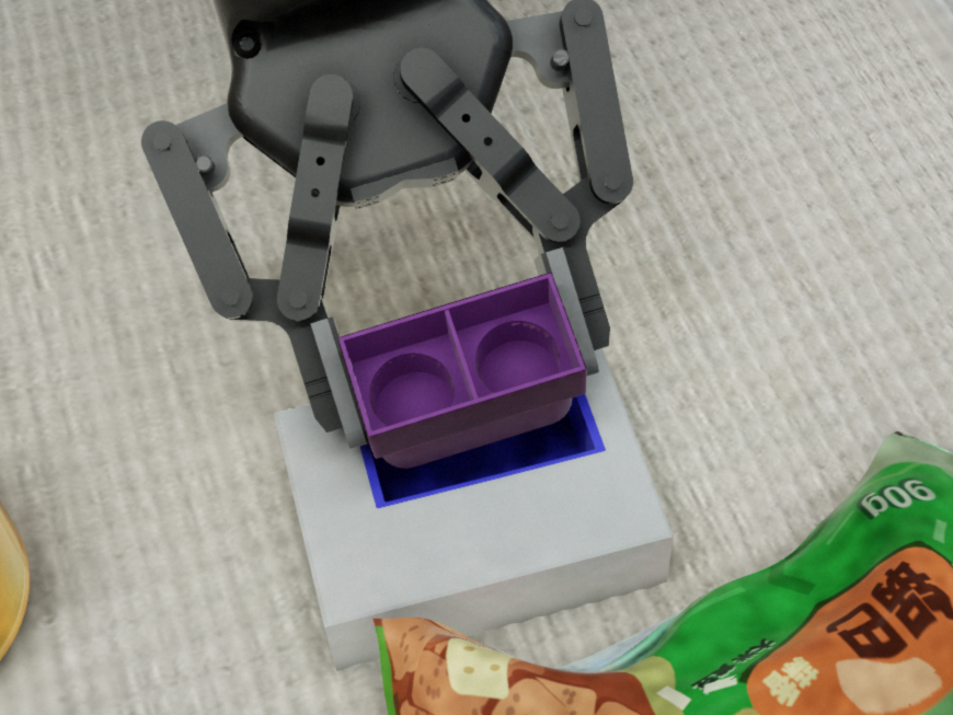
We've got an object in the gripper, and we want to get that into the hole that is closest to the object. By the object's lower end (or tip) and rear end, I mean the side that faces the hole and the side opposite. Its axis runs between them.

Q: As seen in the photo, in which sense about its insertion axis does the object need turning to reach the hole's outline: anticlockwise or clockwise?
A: clockwise

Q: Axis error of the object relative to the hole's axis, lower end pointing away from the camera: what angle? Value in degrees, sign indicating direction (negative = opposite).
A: 11

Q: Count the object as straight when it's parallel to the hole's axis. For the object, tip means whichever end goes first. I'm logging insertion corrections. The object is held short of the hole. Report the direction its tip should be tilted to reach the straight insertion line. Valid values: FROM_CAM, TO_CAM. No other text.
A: TO_CAM

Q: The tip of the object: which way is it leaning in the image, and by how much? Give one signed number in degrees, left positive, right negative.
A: -2°

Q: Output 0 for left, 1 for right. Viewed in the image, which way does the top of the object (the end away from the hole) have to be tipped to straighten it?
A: 1

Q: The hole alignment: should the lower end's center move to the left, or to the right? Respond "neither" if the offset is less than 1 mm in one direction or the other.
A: right

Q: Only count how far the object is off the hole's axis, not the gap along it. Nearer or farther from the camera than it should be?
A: farther

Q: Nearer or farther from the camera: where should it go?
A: nearer
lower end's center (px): [469, 403]
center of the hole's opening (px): [476, 430]
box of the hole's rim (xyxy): [360, 361, 595, 502]
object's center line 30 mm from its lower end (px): [463, 365]
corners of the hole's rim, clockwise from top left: [360, 411], [563, 361], [595, 449], [384, 502]
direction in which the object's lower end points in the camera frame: [0.05, 0.36, 0.93]
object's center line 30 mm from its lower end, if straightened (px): [465, 346]
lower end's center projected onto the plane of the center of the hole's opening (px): [470, 412]
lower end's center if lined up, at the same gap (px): [475, 420]
